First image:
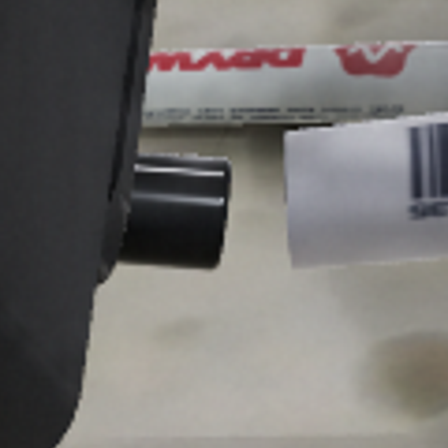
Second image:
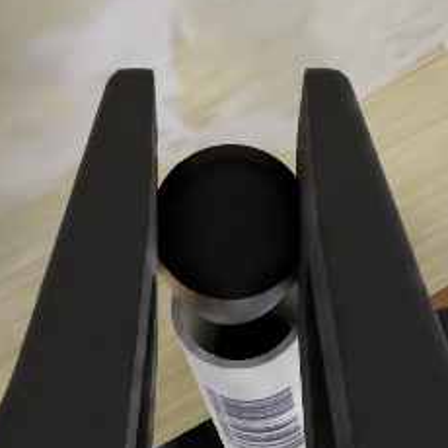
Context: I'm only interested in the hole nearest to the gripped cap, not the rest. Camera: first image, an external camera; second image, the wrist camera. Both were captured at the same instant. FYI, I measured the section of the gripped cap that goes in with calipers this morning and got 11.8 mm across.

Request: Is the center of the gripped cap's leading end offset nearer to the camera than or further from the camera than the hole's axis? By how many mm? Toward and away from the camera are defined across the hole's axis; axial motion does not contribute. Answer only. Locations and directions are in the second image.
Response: 1.5 mm further
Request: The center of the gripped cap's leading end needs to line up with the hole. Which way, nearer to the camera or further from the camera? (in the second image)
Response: nearer
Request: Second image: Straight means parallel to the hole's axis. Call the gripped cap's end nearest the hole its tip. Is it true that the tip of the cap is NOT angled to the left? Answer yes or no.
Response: no
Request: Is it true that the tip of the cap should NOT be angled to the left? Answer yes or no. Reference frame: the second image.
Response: yes
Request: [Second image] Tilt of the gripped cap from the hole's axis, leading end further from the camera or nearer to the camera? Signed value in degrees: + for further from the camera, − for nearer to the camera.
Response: +13
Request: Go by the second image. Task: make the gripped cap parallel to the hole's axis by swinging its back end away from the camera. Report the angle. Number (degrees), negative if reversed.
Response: +13
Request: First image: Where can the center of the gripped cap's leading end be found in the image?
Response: [224, 215]
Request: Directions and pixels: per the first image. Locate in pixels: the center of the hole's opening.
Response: [289, 201]
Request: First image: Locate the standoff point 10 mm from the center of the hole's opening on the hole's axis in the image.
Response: [188, 211]
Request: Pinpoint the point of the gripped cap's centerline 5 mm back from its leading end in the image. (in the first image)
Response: [175, 212]
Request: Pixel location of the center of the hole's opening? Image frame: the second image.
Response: [240, 302]
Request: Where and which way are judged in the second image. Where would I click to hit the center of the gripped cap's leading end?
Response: [231, 265]
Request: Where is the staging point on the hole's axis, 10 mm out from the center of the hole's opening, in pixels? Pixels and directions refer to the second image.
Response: [229, 267]
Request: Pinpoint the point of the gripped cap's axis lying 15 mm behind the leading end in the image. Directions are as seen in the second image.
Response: [231, 238]
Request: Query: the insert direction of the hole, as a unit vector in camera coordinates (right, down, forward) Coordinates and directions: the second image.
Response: [0.00, 0.43, 0.90]
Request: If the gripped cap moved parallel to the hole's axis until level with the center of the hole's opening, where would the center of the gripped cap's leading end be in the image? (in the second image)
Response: [237, 287]
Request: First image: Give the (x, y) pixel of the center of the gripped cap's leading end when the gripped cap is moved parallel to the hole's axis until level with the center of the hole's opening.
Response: [290, 209]
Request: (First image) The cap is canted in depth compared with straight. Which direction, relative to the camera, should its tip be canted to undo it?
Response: Toward the camera
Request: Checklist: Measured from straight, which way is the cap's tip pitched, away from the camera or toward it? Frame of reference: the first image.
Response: The tip is pitched 9° away from the camera.
